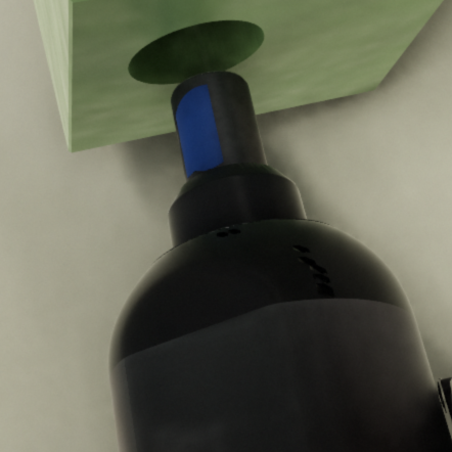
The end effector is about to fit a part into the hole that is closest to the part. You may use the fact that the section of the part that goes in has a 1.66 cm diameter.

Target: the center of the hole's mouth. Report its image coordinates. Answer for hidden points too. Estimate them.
[196, 54]

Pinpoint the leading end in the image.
[209, 92]

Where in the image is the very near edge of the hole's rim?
[188, 26]

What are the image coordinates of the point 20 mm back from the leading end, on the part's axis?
[238, 230]

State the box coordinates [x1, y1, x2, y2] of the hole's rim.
[128, 20, 264, 84]

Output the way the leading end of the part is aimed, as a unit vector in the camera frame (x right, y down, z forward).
[-0.19, -0.85, 0.49]

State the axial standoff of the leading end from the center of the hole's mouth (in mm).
2.9

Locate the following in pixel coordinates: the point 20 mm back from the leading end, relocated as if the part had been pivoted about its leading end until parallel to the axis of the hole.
[250, 237]

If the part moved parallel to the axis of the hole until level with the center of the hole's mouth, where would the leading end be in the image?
[203, 71]

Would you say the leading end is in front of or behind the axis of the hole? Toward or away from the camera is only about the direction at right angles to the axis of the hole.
behind

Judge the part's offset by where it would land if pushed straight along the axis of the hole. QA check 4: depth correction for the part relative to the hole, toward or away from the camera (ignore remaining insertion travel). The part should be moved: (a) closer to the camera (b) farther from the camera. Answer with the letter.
a

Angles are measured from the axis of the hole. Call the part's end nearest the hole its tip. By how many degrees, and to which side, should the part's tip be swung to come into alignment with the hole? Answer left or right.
3 degrees, left

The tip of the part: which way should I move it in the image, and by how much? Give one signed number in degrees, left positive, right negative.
3°

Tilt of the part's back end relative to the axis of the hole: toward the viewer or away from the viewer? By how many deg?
12° toward
